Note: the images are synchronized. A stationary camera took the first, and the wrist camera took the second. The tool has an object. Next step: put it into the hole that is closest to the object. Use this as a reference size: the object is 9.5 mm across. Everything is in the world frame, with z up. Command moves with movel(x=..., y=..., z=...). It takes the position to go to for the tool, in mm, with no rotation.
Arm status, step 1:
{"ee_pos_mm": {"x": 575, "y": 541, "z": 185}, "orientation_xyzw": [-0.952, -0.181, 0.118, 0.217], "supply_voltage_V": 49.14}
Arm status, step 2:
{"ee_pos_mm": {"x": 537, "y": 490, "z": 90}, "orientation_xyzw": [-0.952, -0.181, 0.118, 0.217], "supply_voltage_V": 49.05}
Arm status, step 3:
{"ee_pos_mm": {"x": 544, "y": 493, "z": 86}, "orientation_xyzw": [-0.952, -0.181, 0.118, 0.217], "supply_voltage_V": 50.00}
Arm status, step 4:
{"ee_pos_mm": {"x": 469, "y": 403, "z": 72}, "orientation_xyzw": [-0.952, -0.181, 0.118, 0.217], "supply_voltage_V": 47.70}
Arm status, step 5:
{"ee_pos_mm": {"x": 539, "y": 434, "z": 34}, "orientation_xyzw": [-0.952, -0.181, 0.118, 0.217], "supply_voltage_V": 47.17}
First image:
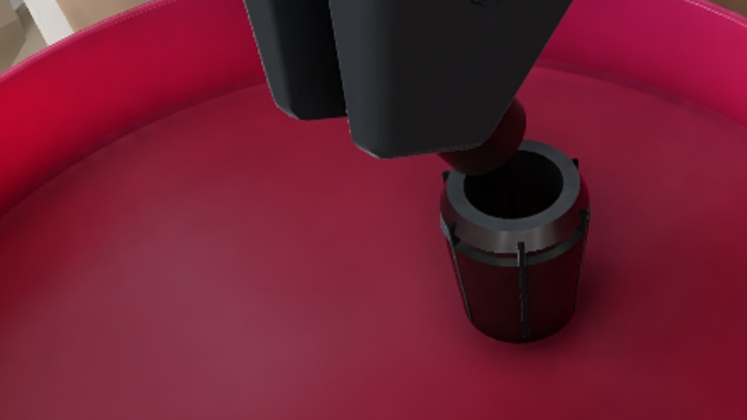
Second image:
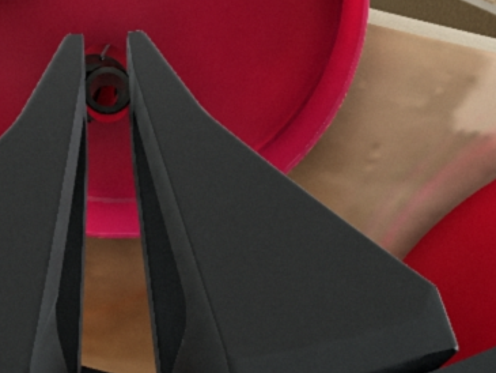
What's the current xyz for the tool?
{"x": 539, "y": 434, "z": 34}
